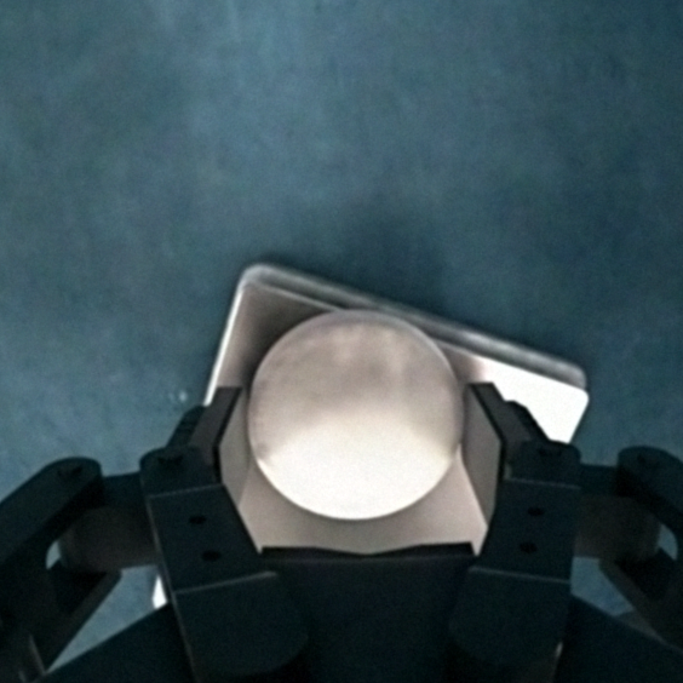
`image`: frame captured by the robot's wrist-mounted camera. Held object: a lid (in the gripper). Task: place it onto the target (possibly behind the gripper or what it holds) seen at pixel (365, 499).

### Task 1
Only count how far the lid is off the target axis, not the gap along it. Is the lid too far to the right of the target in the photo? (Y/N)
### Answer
N
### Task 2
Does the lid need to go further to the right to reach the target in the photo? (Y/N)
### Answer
Y
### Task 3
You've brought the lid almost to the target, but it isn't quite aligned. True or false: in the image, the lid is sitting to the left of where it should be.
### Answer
True
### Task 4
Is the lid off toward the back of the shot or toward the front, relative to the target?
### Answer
Toward the front
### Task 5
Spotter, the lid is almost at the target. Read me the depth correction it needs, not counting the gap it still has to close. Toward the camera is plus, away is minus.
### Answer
-28.4 mm
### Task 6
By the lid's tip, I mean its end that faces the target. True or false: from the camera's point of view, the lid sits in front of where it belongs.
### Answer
True
